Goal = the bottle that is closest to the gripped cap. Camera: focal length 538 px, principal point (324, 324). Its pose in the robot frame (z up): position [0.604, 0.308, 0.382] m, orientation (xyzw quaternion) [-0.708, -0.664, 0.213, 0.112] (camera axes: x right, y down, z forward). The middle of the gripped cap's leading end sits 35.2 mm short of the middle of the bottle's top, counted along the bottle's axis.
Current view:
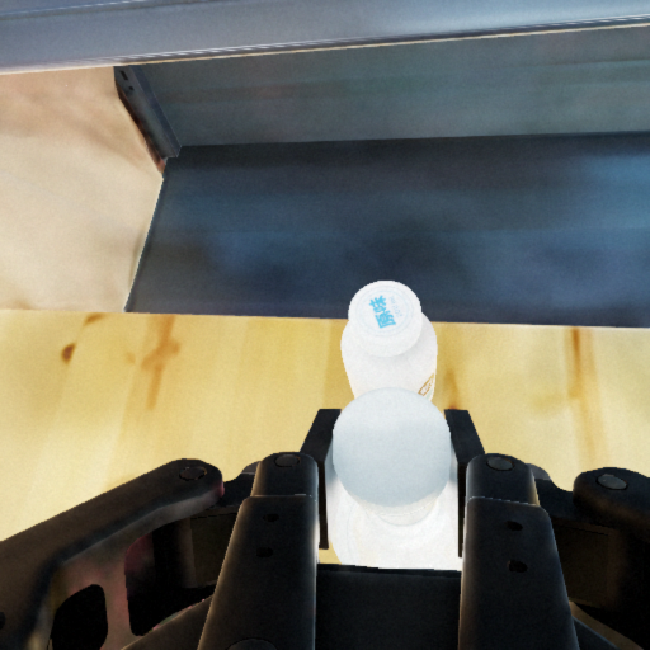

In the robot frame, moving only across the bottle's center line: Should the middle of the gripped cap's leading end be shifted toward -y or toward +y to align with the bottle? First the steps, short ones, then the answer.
Move to the right ≈ 0.9 mm, along [0.03, 1.00, 0.00]
Move toward the bottom of the picture ≈ 2.3 mm, along [1.00, -0.03, 0.00]
y: 0.9 × 1.0 + 2.3 × -0.03 = 0.8 mm
Answer: +y

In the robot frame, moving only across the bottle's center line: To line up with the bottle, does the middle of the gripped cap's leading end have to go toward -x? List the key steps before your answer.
Move to the right ≈ 0.9 mm, along [0.03, 1.00, 0.00]
Move toward the bottom of the picture ≈ 2.3 mm, along [1.00, -0.03, 0.00]
x: 0.9 × 0.03 + 2.3 × 1.0 = 2.3 mm
Answer: no

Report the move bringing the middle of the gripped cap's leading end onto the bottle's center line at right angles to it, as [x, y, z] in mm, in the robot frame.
[2.3, 0.8, 0.0]

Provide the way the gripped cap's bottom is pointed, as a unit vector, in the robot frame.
[0.02, 0.01, -1.00]

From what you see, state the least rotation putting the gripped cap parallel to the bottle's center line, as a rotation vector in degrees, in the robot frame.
[0, 1, 0]

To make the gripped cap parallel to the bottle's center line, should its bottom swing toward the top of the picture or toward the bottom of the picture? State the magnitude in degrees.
up, 1 degree

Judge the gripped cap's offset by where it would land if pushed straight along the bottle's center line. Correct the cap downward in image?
Yes
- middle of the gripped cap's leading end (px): (393, 457)
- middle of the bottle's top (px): (400, 489)
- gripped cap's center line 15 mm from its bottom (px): (390, 442)
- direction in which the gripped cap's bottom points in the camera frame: [0.16, 0.45, 0.88]
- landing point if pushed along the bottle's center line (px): (397, 481)
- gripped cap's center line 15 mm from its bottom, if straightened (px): (390, 443)
